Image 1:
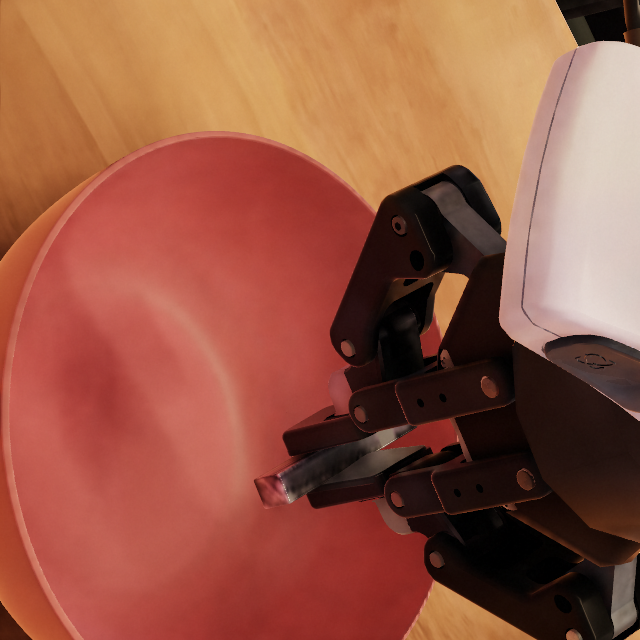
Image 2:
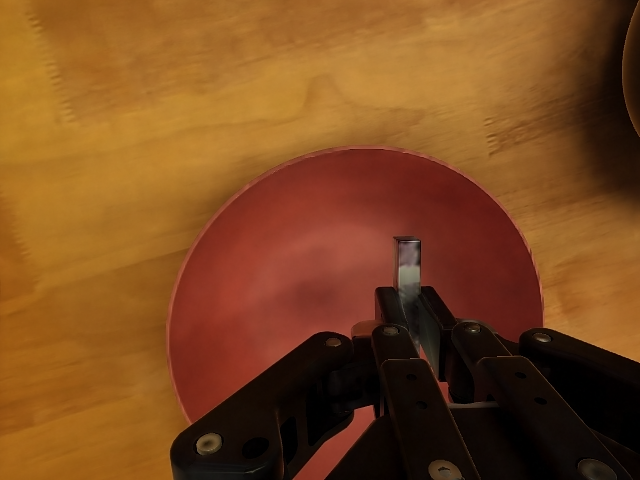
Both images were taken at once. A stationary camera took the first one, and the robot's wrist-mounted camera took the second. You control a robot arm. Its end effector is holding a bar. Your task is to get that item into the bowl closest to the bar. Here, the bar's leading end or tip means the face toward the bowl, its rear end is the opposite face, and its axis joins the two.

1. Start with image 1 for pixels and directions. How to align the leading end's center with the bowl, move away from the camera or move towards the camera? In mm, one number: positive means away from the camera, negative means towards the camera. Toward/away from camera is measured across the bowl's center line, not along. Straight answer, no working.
-23
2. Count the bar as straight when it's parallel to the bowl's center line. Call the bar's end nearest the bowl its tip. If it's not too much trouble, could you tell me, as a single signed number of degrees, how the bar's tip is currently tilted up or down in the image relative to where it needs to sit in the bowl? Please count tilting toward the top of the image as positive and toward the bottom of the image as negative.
-4°
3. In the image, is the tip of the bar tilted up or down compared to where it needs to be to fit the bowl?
down
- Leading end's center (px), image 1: (323, 456)
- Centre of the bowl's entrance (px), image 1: (252, 428)
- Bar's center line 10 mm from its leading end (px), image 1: (347, 451)
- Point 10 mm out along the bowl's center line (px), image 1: (276, 425)
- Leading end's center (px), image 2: (403, 301)
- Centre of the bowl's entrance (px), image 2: (364, 342)
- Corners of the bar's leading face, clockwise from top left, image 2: (392, 236), (414, 235), (413, 362), (393, 363)
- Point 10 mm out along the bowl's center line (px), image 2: (369, 352)
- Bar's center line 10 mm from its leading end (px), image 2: (409, 308)
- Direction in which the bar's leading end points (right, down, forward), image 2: [-0.02, -0.15, 0.99]
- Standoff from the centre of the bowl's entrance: 3 mm
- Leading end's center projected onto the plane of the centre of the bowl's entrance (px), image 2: (401, 298)
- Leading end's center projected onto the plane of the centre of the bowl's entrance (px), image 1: (316, 456)
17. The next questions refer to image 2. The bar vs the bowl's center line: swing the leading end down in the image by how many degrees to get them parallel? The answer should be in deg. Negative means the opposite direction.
-1
